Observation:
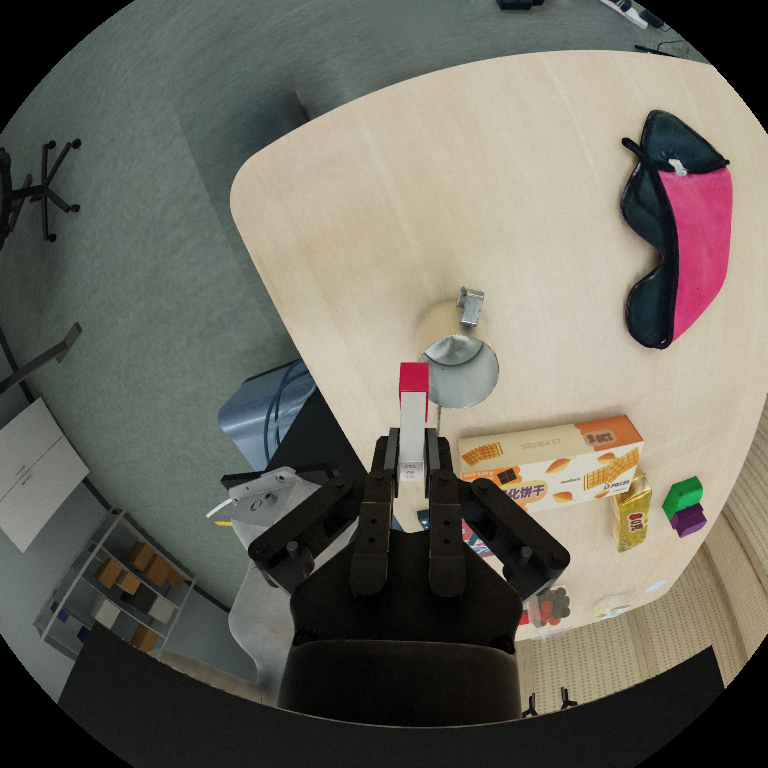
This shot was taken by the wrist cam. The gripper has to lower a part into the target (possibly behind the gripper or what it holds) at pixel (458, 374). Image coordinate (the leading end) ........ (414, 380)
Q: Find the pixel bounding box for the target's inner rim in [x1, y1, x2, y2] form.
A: [417, 335, 498, 408]

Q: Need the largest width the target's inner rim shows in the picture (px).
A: 81 px

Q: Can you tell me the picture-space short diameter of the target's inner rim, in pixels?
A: 72 px

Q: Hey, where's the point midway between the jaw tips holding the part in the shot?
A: (412, 447)

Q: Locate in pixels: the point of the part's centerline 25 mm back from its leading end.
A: (413, 412)

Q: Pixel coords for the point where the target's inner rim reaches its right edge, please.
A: (498, 373)

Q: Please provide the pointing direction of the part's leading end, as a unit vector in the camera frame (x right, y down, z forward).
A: [0.08, -0.81, 0.58]

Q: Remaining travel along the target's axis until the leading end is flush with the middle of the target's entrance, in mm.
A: 21.2 mm

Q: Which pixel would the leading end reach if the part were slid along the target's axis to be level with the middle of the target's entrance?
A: (416, 366)

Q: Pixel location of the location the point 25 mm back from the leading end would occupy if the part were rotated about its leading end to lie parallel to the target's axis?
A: (412, 400)

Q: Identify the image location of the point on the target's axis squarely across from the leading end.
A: (460, 389)

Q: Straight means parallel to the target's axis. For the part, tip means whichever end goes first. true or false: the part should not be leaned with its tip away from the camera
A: false

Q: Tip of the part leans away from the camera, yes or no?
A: No

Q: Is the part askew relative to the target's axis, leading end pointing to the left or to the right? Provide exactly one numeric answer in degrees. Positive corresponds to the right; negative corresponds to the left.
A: 0.4

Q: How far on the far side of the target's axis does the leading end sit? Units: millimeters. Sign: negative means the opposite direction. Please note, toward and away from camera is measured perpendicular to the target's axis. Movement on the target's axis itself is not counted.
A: -8.0

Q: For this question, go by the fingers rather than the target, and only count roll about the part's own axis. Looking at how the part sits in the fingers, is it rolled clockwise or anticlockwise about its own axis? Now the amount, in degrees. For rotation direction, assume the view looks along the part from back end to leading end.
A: Anticlockwise, 0.9°

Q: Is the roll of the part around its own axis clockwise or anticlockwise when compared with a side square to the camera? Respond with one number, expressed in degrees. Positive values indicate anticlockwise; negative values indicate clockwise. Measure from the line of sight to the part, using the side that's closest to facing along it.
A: 1.6

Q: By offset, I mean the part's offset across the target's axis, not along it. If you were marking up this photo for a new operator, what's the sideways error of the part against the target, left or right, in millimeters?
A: Left, 30.5 mm

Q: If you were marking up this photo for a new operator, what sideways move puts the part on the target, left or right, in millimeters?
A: Right, 30.5 mm
